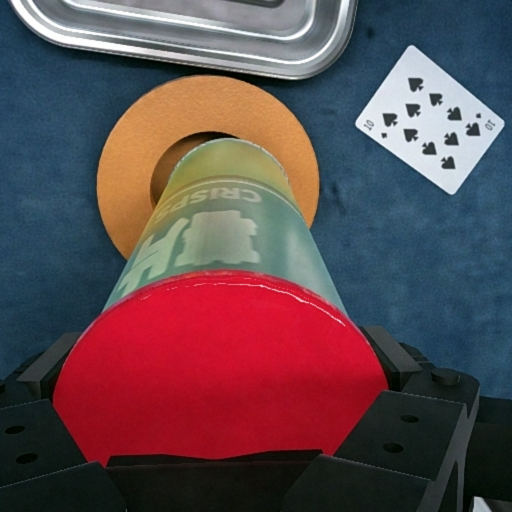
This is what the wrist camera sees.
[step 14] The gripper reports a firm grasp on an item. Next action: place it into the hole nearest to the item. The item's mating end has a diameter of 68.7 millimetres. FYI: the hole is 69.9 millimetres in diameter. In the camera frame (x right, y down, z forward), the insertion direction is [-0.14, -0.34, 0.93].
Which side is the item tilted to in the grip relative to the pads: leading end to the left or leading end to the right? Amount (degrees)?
0°
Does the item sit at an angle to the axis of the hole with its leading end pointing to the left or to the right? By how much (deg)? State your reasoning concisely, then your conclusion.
Leading end at (228, 202)
50 mm back along its center line: (228, 228)
If it were straight, that would be at (239, 228)
The difference has a component of 11.4 px to the left
At about 2.17 px/mm, that's 11.4 / 2.17 = 5.3 mm
Its tail end leans asin(5.3 / 50) = 6° that way, so its leading end points to the right
Final answer: 6° right
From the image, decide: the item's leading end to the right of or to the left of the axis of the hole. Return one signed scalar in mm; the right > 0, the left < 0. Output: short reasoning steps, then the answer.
Leading end at (228, 202), hole at (211, 192)
Gap along the axis ≈ 22.6 mm
Pushed straight in, it lands at (224, 192)
Its miss has a component of 13.6 px to the right
Scale that way ≈ 1.72 px/mm
Offset = 13.6 / 1.72 = 7.9 mm
Final answer: 7.9
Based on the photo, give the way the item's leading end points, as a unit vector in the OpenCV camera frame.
[-0.04, -0.33, 0.94]
